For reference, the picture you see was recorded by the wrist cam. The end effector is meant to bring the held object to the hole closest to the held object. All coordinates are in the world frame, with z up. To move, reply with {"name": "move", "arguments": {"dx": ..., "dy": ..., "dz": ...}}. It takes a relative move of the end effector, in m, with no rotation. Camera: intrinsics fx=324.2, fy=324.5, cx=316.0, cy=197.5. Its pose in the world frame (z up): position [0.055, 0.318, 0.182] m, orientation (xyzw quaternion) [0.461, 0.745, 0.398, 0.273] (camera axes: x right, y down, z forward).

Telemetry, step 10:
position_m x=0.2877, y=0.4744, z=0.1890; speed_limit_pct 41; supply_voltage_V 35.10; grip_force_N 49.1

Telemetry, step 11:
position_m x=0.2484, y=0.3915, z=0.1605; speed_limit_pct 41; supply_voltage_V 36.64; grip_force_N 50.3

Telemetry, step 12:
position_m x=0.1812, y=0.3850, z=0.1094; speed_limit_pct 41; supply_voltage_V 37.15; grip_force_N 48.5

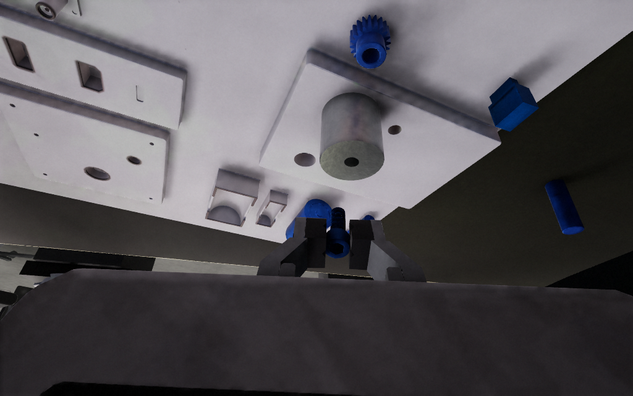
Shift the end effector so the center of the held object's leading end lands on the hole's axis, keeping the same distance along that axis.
{"name": "move", "arguments": {"dx": -0.0017, "dy": 0.0082, "dz": 0.0000}}
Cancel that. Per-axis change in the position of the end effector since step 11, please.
x=-0.0672, y=-0.0065, z=-0.0511
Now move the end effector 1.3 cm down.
{"name": "move", "arguments": {"dx": 0.0000, "dy": 0.0000, "dz": -0.0130}}
